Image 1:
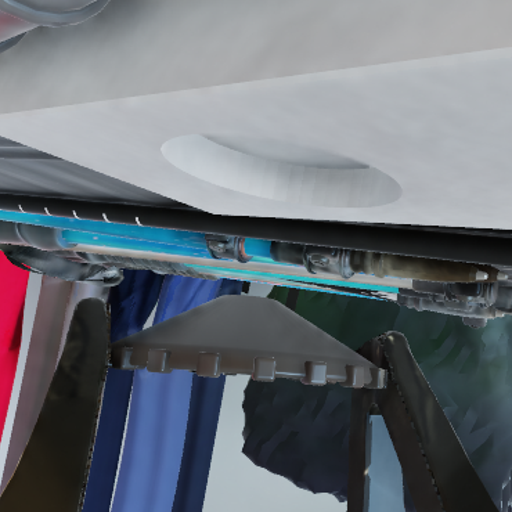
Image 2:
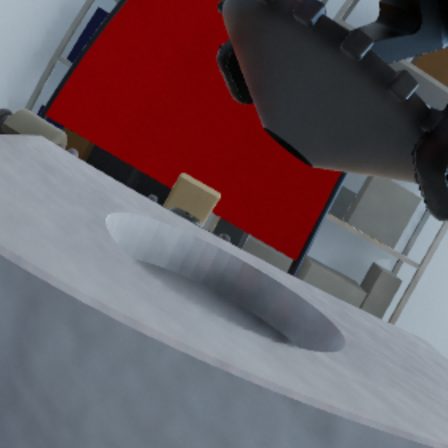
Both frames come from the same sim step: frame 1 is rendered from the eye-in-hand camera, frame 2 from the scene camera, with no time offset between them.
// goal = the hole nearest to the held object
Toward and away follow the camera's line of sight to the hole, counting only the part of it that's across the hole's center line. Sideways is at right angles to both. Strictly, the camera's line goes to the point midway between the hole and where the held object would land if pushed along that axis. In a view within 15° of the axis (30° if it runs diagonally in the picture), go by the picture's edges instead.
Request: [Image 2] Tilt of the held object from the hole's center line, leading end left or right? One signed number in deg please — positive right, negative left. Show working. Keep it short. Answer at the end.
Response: Leading end at [288, 147]
10 mm back along its center line: [323, 103]
If it were straight, that would be at [317, 98]
The difference has a component of 7.6 px right
At about 5.61 px/mm, that's 7.6 / 5.61 = 1.4 mm
Its tail end leans asin(1.4 / 10) = 8° that way, so its leading end points left
=> -8
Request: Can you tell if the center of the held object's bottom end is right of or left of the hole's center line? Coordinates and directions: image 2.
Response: Left
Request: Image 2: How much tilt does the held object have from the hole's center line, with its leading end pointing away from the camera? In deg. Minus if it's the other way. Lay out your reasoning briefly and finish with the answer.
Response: Leading end at [288, 147]
10 mm back along its center line: [323, 103]
If it were straight, that would be at [317, 98]
The difference has a component of 0.4 px away from the camera
At about 0.97 px/mm, that's 0.4 / 0.97 = 0.4 mm
Its tail end leans asin(0.4 / 10) = 2° that way, so its leading end points towards the camera
=> -2
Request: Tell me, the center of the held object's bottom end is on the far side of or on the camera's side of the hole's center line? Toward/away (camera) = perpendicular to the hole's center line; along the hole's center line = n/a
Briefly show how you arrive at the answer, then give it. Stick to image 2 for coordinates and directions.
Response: Image 2: leading end at [288, 147], hole at [227, 278]
Image 1: leading end at [249, 299], hole at [281, 177]
Let g be the gap along the axis, d the offset away from image 2's camera, and s the offset to the right in image 2
s ≈ -1.6 mm
In image 2 it looks 24.4 mm out along the axis: 0.98 g + 0.21 d = 24.4
In image 1 it looks -2.0 mm across the axis (right is positive): -0.52 d + 0.86 s = -2.0
Solving: g = 24.6 mm, d = 1.2 mm
=> Far side
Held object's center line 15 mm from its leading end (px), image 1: [242, 377]
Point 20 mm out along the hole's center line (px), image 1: [263, 277]
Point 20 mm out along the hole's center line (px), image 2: [282, 176]
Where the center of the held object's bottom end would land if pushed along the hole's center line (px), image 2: [220, 272]
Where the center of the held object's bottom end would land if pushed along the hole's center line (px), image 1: [271, 175]
